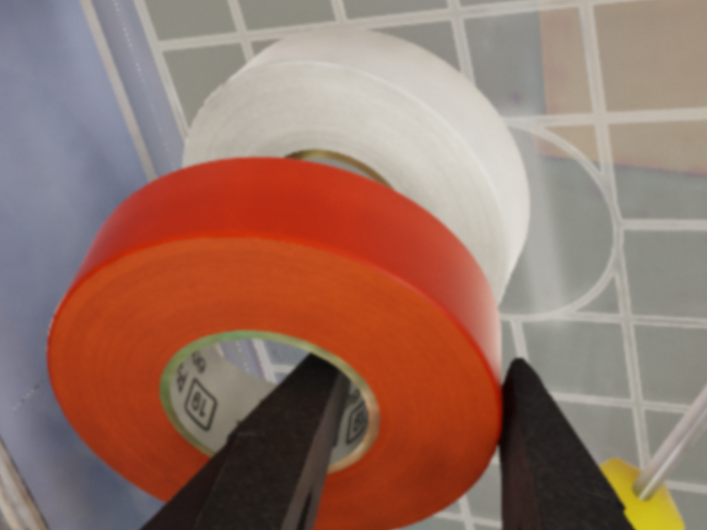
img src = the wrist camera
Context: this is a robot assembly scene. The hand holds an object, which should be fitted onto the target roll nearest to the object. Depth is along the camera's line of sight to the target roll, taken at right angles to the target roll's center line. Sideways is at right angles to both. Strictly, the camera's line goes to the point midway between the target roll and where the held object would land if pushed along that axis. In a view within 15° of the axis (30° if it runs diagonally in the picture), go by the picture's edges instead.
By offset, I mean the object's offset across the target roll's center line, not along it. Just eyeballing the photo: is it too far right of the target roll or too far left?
It's too far right.
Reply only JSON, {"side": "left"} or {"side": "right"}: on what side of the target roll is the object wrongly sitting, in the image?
{"side": "right"}
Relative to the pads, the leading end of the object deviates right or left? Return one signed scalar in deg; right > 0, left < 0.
-1
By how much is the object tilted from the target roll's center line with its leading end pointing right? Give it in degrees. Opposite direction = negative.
-16
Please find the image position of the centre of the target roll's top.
[333, 225]
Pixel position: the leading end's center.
[288, 325]
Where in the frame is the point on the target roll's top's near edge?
[422, 99]
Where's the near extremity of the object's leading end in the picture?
[388, 184]
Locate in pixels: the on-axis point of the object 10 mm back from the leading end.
[278, 368]
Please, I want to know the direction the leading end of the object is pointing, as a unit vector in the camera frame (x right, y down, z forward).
[0.14, -0.58, 0.80]
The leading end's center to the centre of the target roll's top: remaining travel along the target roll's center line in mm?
30.3 mm
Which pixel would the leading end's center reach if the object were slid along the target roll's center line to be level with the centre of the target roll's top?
[353, 233]
